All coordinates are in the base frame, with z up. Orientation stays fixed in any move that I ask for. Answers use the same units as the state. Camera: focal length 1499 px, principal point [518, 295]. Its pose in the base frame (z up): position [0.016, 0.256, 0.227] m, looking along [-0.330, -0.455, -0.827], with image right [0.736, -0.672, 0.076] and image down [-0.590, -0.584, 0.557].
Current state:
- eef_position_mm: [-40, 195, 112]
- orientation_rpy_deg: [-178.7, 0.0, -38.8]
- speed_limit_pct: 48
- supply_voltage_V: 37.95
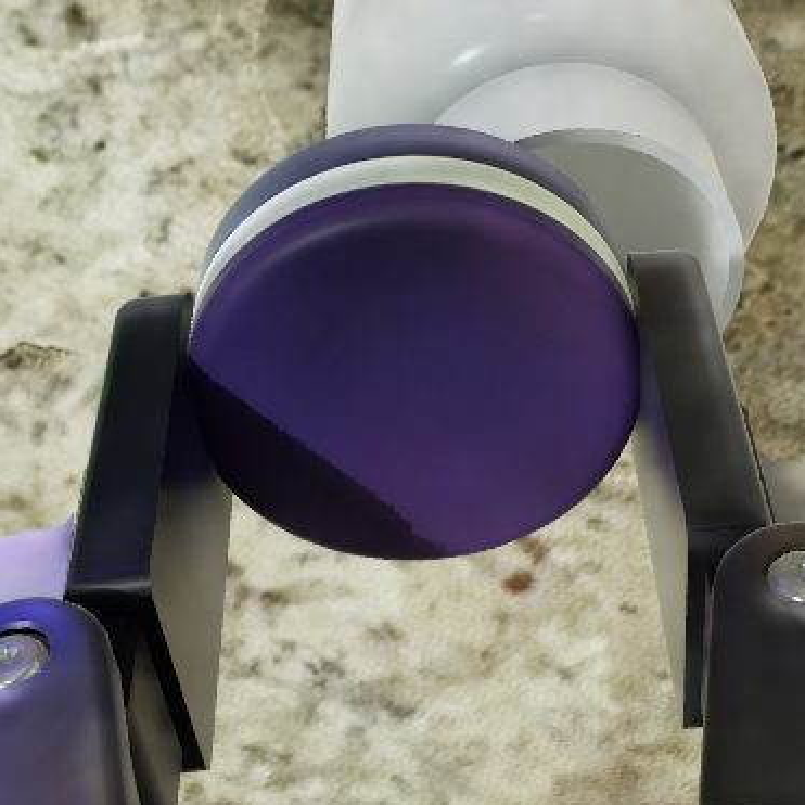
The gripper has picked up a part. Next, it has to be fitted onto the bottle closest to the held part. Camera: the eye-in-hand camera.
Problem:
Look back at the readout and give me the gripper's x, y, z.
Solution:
[-40, 195, 112]
